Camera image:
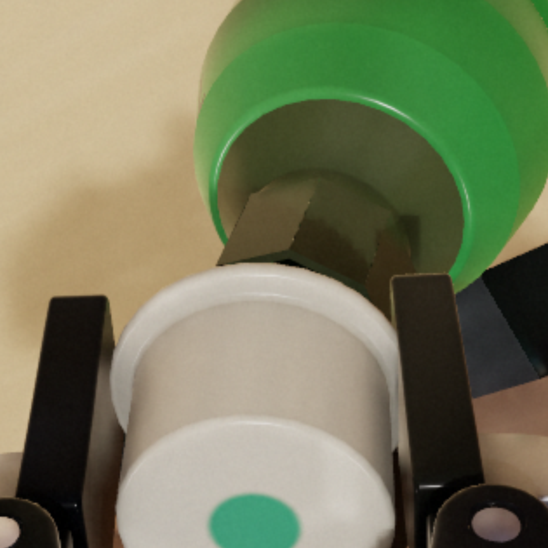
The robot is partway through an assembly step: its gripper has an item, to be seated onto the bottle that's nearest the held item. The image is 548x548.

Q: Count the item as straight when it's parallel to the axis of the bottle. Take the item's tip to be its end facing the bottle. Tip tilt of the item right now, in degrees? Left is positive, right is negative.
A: +12°
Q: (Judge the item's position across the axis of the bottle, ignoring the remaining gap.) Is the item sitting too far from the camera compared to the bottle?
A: No
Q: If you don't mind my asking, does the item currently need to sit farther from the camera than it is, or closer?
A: farther
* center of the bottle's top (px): (289, 338)
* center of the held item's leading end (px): (261, 382)
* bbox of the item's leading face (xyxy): [112, 259, 413, 494]
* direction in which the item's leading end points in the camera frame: [0.07, -0.52, 0.85]
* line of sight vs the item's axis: 41°
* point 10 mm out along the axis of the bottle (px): (273, 381)
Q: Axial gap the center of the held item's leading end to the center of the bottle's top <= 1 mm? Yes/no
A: no
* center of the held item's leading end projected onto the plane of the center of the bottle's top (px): (317, 243)
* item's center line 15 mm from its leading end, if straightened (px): (228, 463)
